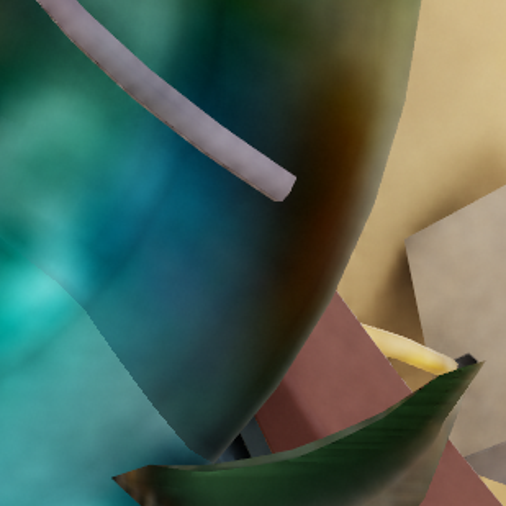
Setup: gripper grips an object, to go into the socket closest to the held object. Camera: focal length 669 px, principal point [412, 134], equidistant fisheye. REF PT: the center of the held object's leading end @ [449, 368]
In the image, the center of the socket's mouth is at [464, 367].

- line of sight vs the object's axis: 40°
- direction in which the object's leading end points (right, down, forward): [0.63, 0.48, 0.61]
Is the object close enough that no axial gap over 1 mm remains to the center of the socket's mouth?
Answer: yes
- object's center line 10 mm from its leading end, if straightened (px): [420, 350]
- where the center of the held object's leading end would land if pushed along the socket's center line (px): [450, 369]
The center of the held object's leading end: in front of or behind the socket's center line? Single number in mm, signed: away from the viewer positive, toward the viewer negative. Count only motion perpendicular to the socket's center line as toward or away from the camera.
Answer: 2
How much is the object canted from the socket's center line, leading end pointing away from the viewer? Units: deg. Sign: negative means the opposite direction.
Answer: -4
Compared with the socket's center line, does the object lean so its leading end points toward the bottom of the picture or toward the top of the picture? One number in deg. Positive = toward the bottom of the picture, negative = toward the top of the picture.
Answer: -7
